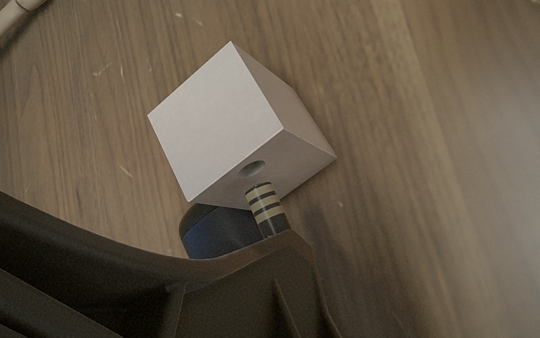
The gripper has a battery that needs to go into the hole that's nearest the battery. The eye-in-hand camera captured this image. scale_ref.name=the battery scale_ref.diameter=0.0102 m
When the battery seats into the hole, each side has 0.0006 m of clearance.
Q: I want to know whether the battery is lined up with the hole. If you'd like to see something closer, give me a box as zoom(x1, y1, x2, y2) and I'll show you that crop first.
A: zoom(180, 130, 290, 240)
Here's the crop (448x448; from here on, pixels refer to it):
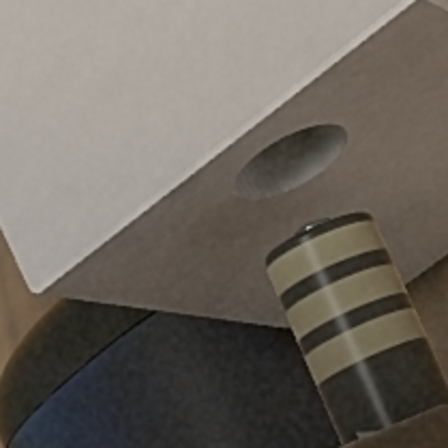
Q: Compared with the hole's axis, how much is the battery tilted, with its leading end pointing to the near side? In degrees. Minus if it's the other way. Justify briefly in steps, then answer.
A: If it were straight, the battery would be seen about 69° from end-on
It's seen about 79° from end-on
Its back end leans 79 - 69 = 10° to the far side, so its leading end points to the near side
Answer: 10
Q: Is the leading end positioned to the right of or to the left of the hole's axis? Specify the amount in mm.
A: 1.1 mm left
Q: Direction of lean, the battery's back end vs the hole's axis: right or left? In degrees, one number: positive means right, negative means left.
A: -5
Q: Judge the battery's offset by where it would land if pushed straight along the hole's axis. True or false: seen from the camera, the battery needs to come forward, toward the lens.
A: False
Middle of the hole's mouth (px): (291, 162)
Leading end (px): (312, 225)
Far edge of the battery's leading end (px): (318, 235)
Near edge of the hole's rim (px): (279, 139)
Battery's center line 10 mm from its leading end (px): (358, 332)
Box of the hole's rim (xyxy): [233, 124, 347, 199]
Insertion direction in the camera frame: [-0.46, -0.81, 0.37]
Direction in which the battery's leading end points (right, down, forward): [-0.40, -0.89, 0.22]
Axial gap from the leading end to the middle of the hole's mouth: 7.4 mm
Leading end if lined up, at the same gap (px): (328, 231)
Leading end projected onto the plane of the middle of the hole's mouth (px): (274, 156)
